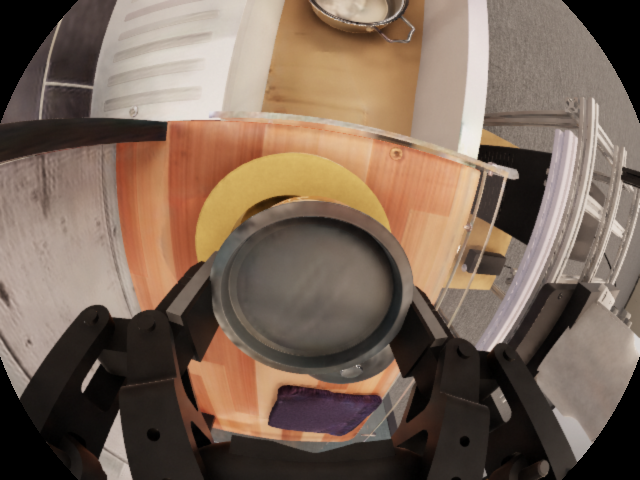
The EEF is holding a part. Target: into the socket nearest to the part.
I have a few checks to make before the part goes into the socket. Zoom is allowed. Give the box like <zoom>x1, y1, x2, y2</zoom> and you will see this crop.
<zoom>130, 110, 420, 400</zoom>
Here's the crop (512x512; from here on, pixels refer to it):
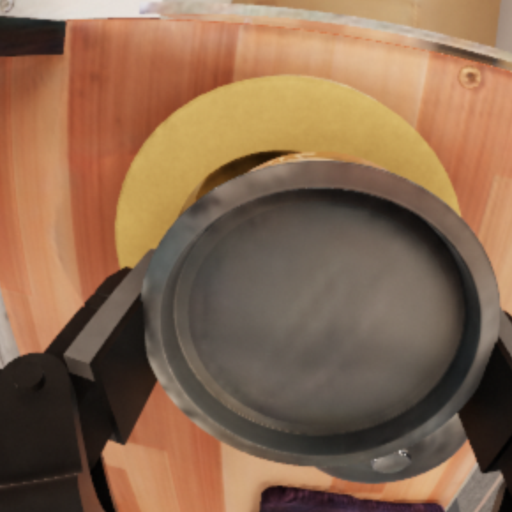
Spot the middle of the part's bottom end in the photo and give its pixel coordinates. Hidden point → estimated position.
(319, 276)
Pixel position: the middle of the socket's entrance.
(283, 266)
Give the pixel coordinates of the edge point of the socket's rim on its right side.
(397, 277)
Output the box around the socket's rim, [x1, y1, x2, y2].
[172, 150, 400, 356]
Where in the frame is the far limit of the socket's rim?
(277, 355)
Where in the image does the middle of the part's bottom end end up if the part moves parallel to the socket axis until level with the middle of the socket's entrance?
(319, 250)
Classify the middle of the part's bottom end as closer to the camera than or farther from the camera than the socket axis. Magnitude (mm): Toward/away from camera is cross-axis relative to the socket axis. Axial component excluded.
Closer, 5.9 mm
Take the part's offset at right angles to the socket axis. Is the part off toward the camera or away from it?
toward
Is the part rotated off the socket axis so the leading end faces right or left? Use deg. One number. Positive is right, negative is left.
0
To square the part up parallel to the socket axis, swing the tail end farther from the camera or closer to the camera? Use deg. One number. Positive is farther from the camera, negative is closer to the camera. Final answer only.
3
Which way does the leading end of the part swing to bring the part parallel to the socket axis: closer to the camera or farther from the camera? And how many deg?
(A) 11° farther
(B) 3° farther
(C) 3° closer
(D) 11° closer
C
